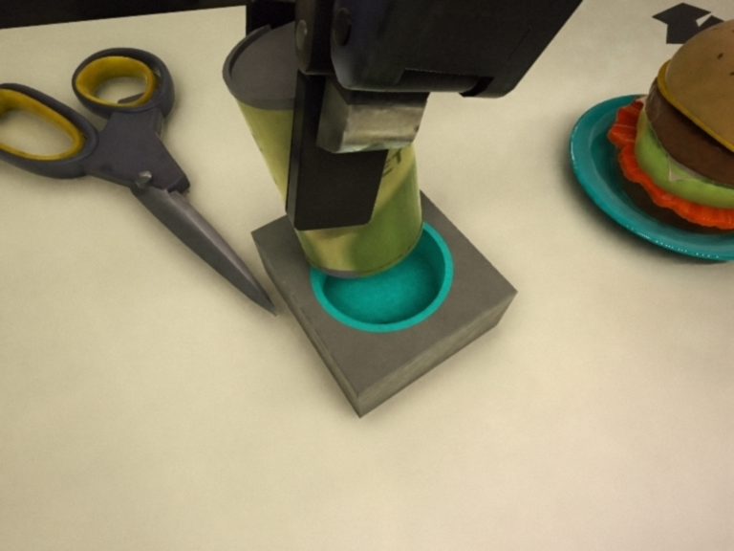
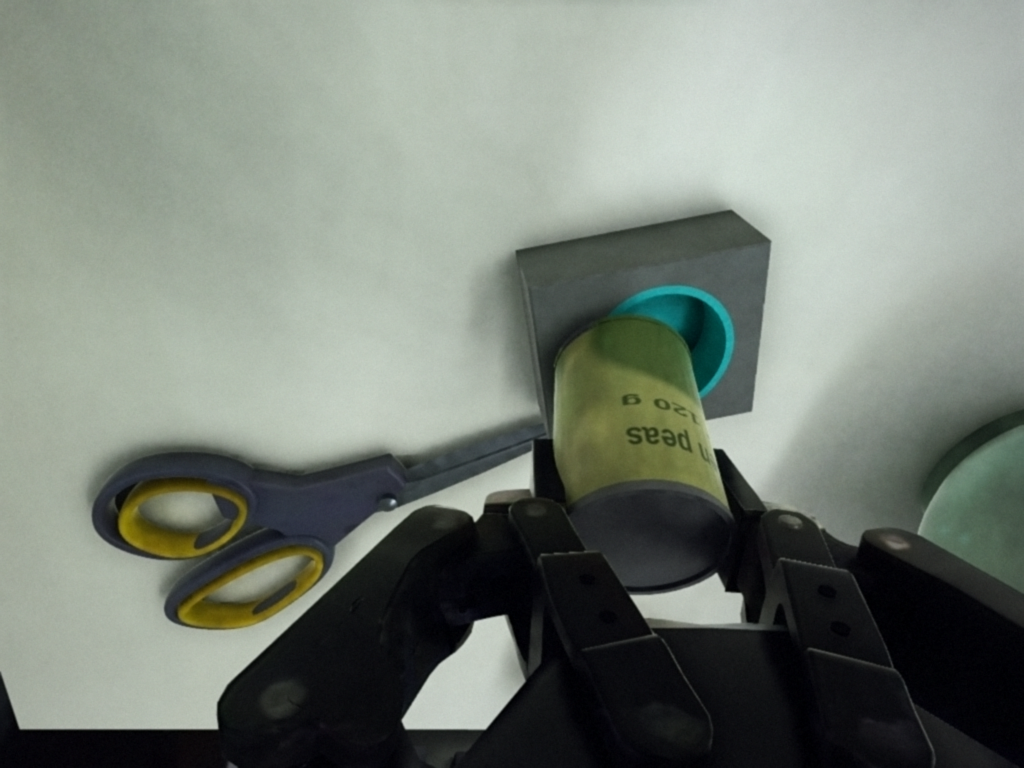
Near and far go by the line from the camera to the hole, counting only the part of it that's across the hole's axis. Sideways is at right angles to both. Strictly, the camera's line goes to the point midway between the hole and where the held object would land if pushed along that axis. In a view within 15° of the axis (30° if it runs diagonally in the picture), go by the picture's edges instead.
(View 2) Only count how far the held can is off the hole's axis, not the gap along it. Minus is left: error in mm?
-13 mm
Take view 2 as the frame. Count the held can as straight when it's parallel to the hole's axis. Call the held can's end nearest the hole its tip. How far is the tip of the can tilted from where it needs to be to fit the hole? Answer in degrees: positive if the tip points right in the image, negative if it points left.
+11.9°
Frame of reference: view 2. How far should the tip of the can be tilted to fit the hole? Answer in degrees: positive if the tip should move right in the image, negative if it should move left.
-11.9°
